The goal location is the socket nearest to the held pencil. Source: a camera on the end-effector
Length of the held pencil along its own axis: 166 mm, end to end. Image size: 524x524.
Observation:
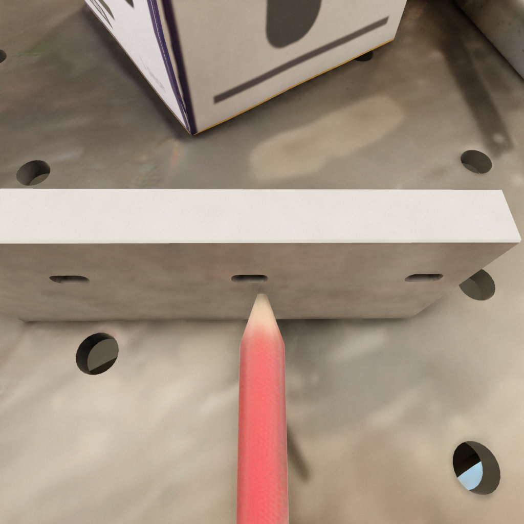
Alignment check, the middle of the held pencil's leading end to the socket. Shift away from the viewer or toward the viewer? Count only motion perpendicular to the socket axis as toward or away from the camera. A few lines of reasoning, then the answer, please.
Leading end at [262, 294], socket at [249, 278]
Gap along the axis ≈ 3.0 mm
Pushed straight in, it lands at [261, 284]
Its miss has a component of 6.0 px away from the viewer
Scale that way ≈ 1.29 px/mm
Offset = 6.0 / 1.29 = 4.7 mm
Answer: toward

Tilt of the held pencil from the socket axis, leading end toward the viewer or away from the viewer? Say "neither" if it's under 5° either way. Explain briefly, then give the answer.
If it were straight, the held pencil would be seen about 69° from end-on
It's seen about 76° from end-on
Its tail end leans 76 - 69 = 7° away from the viewer, so its leading end points toward the viewer
Answer: toward

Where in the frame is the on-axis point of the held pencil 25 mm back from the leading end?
[262, 382]

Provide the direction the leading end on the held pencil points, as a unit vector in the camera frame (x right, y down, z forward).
[0.00, -0.94, 0.33]

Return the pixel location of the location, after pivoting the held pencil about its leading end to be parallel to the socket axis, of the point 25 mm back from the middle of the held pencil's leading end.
[263, 381]

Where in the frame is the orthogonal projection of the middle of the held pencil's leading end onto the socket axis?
[249, 288]
